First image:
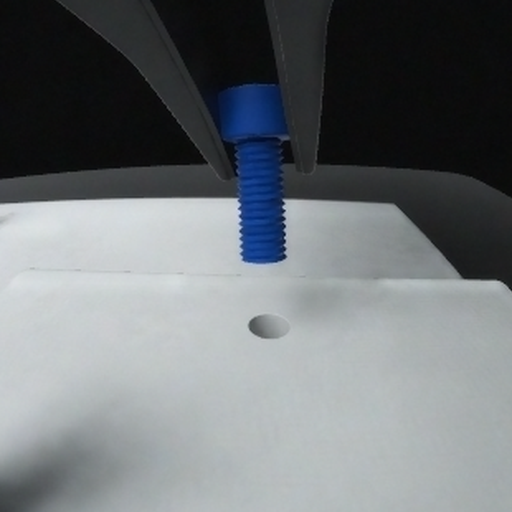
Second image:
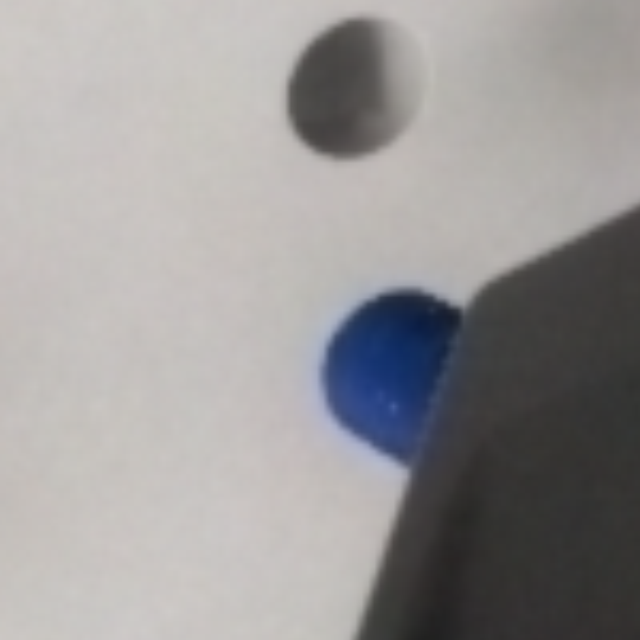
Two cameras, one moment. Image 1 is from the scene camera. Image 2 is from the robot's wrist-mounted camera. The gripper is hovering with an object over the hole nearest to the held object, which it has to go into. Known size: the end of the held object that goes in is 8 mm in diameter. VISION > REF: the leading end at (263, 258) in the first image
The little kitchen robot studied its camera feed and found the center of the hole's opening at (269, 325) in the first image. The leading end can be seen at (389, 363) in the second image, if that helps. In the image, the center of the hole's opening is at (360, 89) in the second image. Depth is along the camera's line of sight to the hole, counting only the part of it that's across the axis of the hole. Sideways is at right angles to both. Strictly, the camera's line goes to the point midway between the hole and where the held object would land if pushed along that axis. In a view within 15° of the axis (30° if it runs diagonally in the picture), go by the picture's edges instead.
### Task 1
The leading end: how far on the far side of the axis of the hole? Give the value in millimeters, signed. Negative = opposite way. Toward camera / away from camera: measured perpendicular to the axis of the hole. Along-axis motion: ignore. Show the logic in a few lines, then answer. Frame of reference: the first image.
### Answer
The first image: leading end at (263, 258), hole at (269, 325)
The second image: leading end at (389, 363), hole at (360, 89)
Let g be the gap along the axis, d the offset away from the first image's camera, and s the offset to the right in the first image
s ≈ -1.9 mm
In the first image it looks 11.3 mm out along the axis: 0.8 g + 0.6 d + 0.01 s = 11.3
In the second image it looks -8.7 mm across the axis (right is positive): 0.99 d + 0.17 s = -8.7
Solving: g = 20.5 mm, d = -8.5 mm
Final answer: -8.5

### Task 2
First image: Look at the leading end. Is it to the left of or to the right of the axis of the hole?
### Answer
Left

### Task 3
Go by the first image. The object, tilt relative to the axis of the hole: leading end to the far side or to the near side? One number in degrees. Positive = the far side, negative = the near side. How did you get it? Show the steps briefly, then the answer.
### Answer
If it were straight, the object would be seen about 63° from end-on
It's seen about 78° from end-on
Its rear end leans 78 - 63 = 15° to the far side, so its leading end points to the near side
Final answer: -15

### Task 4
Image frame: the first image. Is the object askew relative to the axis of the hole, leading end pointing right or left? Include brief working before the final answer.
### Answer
Leading end at (263, 258)
20 mm back along its center line: (258, 140)
If it were straight, that would be at (265, 141)
The difference has a component of 8.0 px left
At about 6.26 px/mm, that's 8.0 / 6.26 = 1.3 mm
Its rear end leans asin(1.3 / 20) = 4° that way, so its leading end points right
Final answer: Right
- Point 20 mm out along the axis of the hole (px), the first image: (274, 241)
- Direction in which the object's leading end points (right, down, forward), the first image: [0.06, 0.97, 0.22]
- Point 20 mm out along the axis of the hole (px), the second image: (511, 242)
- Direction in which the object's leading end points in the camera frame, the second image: [-0.55, -0.24, 0.80]
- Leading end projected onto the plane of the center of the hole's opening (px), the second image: (252, 188)
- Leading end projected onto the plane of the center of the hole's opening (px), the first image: (258, 350)

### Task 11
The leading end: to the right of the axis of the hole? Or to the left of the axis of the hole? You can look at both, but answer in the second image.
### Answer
Left

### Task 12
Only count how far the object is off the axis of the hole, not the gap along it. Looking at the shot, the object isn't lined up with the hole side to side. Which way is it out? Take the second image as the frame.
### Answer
Left
